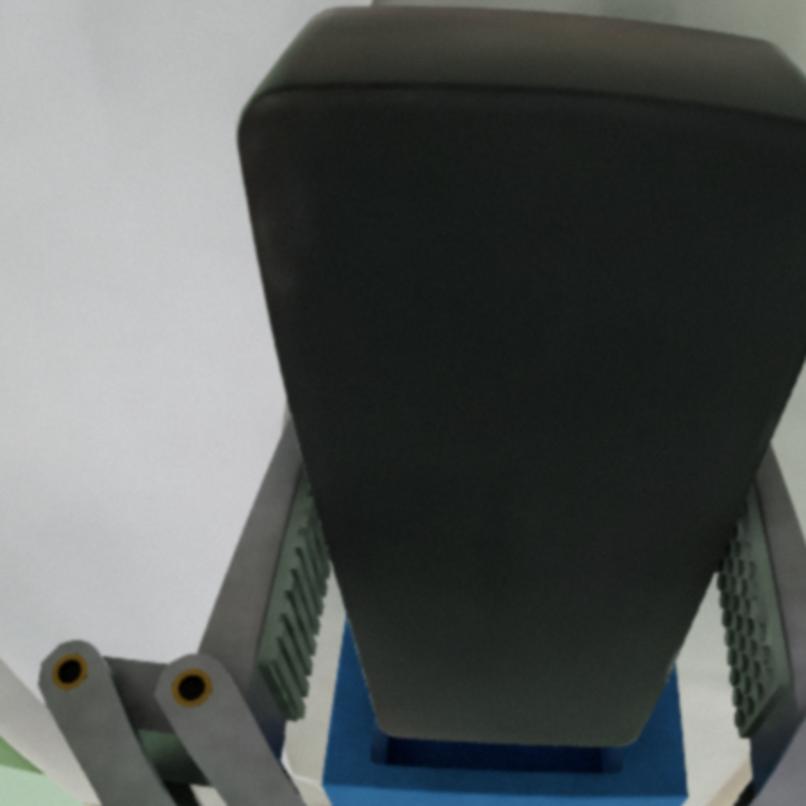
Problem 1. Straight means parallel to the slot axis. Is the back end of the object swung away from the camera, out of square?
No

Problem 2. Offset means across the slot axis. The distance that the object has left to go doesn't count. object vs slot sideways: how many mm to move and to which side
2.9 mm, left

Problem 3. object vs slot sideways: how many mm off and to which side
2.9 mm, right
